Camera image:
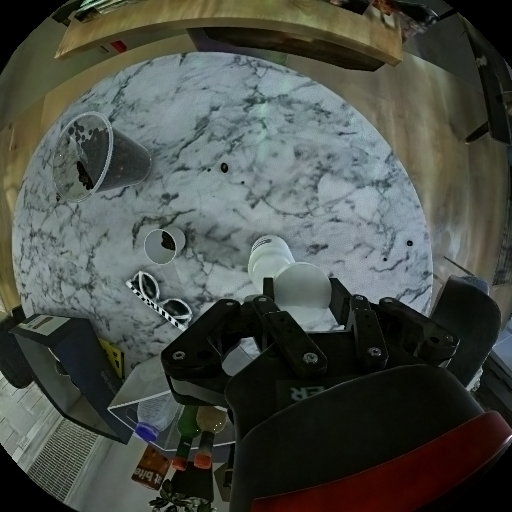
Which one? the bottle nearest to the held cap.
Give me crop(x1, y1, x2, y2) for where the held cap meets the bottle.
crop(240, 230, 360, 350)
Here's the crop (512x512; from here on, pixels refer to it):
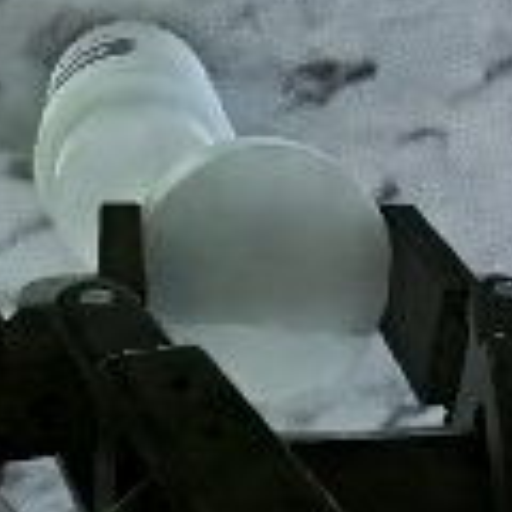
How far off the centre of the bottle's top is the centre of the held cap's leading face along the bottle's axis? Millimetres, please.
Can't tell exactly at this size: about 26 to 48 mm. A closer look would help.
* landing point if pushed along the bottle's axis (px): (223, 181)
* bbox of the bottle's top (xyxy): [52, 117, 228, 280]
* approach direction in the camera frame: [0.03, -0.27, 0.96]
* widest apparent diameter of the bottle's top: 177 px
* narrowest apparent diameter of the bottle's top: 163 px
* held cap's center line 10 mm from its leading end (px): (262, 274)
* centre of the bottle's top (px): (141, 202)
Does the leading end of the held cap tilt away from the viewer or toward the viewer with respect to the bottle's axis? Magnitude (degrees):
away, 9.8°
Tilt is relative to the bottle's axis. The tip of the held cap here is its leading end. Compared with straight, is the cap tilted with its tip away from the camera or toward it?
It's tilted with its tip away from the camera.
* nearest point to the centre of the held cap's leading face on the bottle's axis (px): (151, 285)
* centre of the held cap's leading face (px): (253, 260)
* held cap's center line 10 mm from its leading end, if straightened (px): (262, 283)
